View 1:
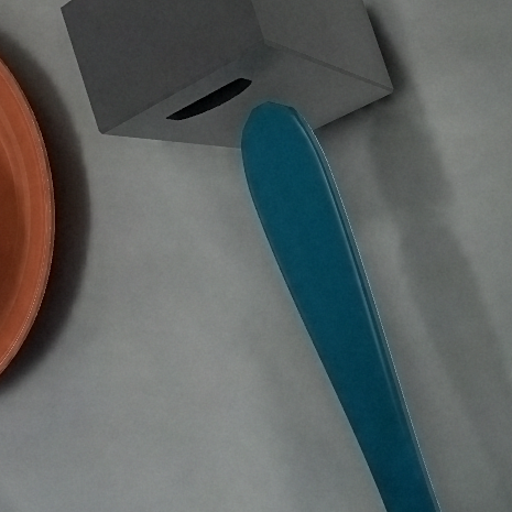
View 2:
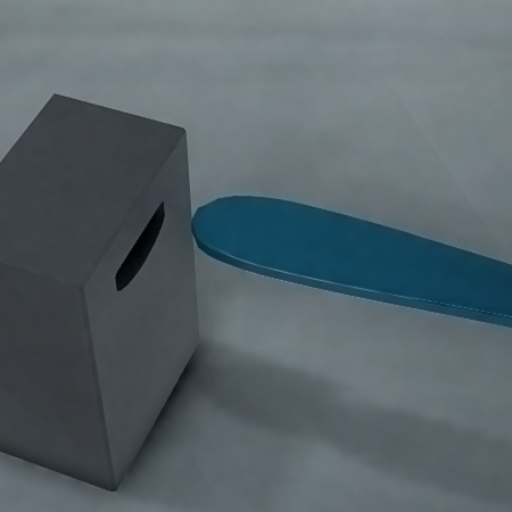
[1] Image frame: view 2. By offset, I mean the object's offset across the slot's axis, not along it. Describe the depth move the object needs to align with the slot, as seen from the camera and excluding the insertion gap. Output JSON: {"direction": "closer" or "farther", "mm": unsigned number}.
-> {"direction": "closer", "mm": 5.0}
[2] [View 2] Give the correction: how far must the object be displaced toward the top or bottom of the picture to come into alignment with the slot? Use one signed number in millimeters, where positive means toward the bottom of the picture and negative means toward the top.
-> +5.9 mm
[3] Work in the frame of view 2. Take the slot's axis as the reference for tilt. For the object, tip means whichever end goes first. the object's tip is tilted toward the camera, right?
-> yes
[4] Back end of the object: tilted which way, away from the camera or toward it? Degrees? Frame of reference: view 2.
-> Away from the camera, 3.6°
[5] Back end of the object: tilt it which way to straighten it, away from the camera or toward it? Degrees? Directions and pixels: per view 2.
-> Toward the camera, 3.6°
